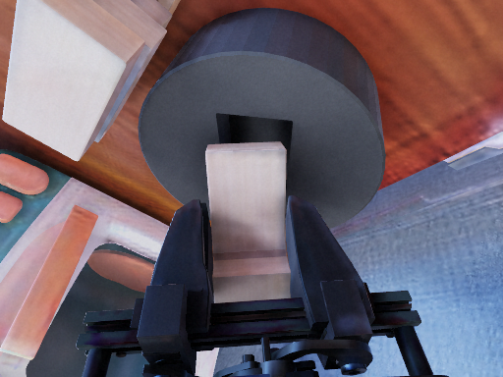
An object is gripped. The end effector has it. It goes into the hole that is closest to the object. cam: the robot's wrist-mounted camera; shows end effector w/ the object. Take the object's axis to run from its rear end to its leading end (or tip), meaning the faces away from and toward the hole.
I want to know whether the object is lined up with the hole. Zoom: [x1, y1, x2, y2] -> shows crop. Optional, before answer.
[80, 40, 360, 320]
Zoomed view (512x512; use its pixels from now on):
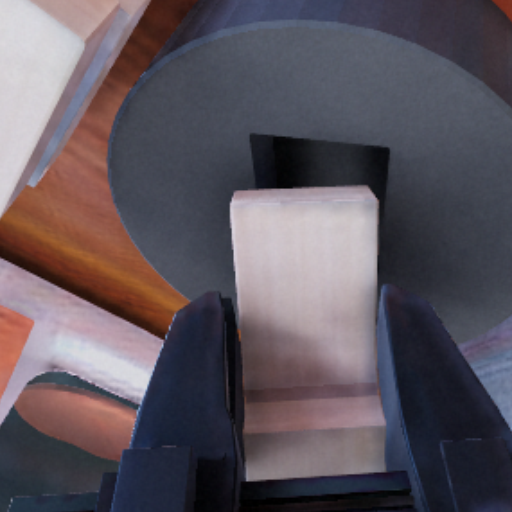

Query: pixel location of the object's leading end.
(305, 310)

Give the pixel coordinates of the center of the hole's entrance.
(320, 239)

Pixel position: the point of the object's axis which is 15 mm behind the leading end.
(309, 340)

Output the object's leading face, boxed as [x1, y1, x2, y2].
[233, 184, 368, 419]

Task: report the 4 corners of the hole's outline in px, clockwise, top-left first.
(248, 133), (390, 147), (373, 318), (271, 303)

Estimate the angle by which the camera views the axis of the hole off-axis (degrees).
47

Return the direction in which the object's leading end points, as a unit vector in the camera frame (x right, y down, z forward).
[-0.07, -0.36, 0.93]

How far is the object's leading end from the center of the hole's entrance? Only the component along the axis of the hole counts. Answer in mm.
18.8 mm

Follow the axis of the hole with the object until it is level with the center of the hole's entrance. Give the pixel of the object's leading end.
(320, 253)

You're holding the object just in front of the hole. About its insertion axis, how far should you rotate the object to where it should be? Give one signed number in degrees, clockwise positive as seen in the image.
+2°

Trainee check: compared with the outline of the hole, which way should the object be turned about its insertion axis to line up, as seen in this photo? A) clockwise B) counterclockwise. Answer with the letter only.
A

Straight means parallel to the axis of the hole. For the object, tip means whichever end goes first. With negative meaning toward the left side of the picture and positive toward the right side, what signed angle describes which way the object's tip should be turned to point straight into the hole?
+9°

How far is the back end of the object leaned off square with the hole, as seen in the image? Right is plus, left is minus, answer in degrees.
9°

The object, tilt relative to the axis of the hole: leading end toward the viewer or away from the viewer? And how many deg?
31° away

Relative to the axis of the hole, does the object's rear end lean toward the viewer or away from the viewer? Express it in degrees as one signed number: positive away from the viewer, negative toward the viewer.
-31

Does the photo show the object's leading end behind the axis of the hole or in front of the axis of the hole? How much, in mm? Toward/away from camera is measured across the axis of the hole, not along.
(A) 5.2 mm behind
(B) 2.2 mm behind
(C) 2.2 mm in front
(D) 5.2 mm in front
A

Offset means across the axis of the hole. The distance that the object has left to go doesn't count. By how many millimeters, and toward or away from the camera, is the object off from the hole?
5.2 mm away from the camera.
